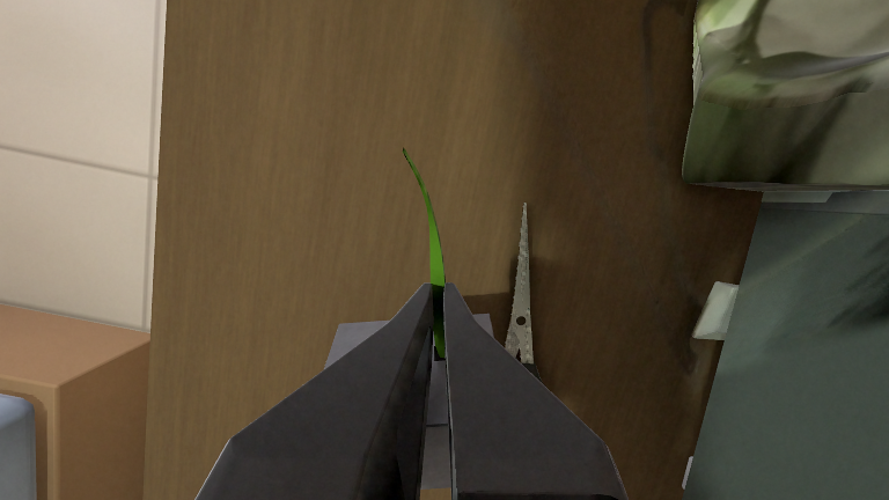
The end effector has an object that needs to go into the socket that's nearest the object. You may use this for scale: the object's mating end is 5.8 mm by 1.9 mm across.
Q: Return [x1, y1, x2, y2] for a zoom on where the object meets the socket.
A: [360, 290, 480, 410]
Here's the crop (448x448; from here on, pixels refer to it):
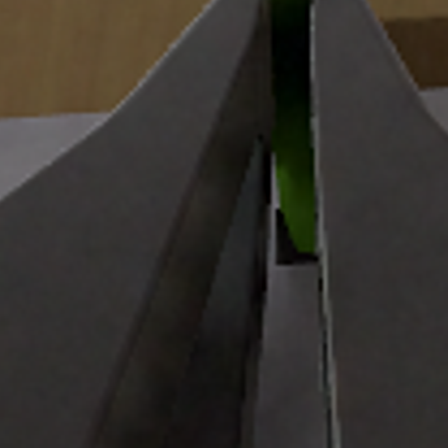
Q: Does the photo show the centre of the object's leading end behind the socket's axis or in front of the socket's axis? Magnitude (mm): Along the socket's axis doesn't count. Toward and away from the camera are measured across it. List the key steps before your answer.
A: Leading end at [308, 245], socket at [328, 232]
Gap along the axis ≈ 2.1 mm
Pushed straight in, it lands at [310, 258]
Its miss has a component of 23.4 px toward the viewer
Scale that way ≈ 7.52 px/mm
Offset = 23.4 / 7.52 = 3.1 mm
So: In front, 3.1 mm
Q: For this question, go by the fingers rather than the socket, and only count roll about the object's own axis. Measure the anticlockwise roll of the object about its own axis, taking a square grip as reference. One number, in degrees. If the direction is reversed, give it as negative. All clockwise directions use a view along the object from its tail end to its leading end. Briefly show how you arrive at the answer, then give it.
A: Across its leading end, its midline runs from [296, 244] to [321, 246]
Square in the fingers, that would run from [296, 245] to [321, 244]
So it's rolled about 7° clockwise
So: -7
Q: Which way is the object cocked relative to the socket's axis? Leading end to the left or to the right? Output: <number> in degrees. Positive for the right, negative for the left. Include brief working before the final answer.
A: Leading end at [308, 245]
30 mm back along its center line: [288, 28]
If it were straight, that would be at [285, 25]
The difference has a component of 3.1 px to the right
At about 10.79 px/mm, that's 3.1 / 10.79 = 0.3 mm
Its tail end leans asin(0.3 / 30) = 1° that way, so its leading end points to the left
So: -1
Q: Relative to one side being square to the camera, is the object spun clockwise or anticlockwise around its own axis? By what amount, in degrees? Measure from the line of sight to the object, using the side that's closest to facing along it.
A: Clockwise, 13 degrees
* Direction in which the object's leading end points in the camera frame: [0.06, 0.84, 0.55]
